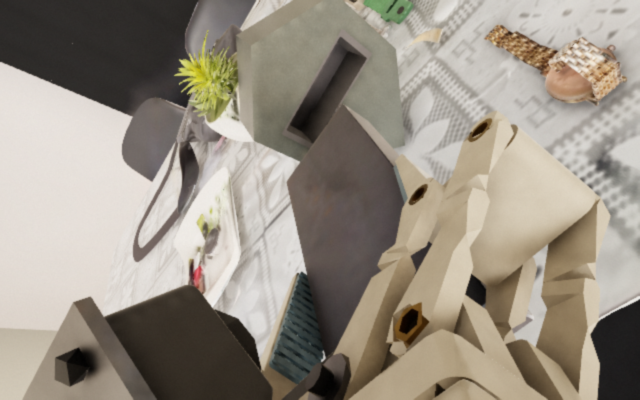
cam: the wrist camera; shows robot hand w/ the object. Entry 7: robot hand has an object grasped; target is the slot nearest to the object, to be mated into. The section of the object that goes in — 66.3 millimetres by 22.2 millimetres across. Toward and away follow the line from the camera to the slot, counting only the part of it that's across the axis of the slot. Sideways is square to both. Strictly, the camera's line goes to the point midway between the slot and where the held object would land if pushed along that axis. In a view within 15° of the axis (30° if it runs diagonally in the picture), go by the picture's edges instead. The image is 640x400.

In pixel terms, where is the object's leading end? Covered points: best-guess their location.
(325, 152)
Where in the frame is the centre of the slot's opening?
(326, 94)
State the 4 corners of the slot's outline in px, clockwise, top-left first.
(340, 36), (367, 58), (314, 144), (286, 130)
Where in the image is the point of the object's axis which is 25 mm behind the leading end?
(333, 170)
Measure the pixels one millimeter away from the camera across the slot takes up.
1.3
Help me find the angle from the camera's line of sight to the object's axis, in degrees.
30
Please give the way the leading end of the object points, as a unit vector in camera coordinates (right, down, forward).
[-0.20, -0.57, 0.80]
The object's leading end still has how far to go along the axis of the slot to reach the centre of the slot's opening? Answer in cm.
2.7 cm
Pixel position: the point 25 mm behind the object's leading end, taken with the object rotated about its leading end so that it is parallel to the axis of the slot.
(342, 168)
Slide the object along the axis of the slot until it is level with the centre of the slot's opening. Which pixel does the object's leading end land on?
(309, 136)
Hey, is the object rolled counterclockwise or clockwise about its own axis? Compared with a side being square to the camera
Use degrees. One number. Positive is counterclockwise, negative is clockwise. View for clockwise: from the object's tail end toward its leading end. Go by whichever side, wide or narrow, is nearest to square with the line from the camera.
32
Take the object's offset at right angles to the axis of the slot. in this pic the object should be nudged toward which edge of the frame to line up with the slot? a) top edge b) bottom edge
a
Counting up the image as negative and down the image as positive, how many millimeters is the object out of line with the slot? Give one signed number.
+30 mm
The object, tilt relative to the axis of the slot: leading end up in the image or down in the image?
Up
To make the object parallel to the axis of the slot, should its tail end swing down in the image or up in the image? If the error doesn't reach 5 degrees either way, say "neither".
Up
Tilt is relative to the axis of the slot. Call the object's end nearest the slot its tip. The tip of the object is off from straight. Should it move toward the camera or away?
toward
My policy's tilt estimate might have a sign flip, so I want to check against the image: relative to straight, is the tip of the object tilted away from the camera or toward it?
The tip is tilted away from the camera.
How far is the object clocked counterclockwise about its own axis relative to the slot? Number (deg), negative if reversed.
0
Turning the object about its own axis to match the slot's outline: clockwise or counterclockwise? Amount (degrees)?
0 degrees
